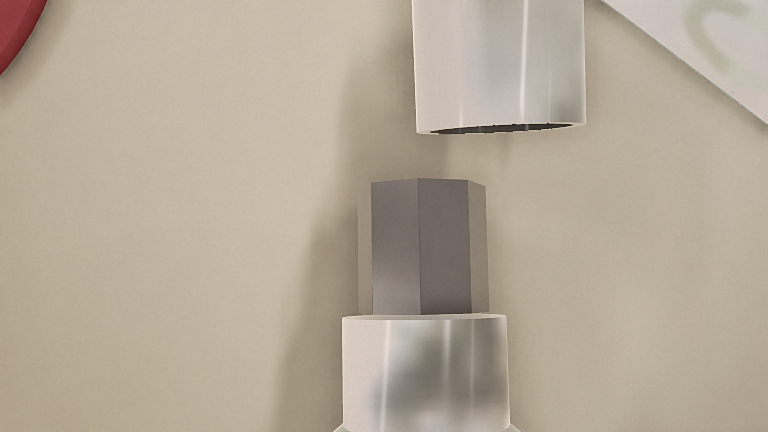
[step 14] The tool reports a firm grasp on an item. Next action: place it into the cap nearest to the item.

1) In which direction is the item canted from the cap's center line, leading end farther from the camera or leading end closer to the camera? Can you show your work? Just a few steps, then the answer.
If it were straight, the item would be seen about 92° from end-on
It's seen about 82° from end-on
Its back end leans 92 - 82 = 10° closer to the camera, so its leading end points farther from the camera
Final answer: farther

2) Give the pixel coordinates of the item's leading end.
[420, 188]

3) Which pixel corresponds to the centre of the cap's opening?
[499, 129]

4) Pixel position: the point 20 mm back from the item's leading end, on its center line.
[423, 317]

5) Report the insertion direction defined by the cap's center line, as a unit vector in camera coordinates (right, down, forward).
[-0.04, -1.00, -0.07]

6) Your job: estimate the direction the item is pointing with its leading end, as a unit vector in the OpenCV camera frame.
[-0.02, -0.99, 0.11]

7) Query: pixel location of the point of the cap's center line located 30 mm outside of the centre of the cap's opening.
[505, 325]

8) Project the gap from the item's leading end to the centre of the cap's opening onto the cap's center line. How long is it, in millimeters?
8.5 mm

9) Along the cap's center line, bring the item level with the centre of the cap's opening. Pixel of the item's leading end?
[418, 133]
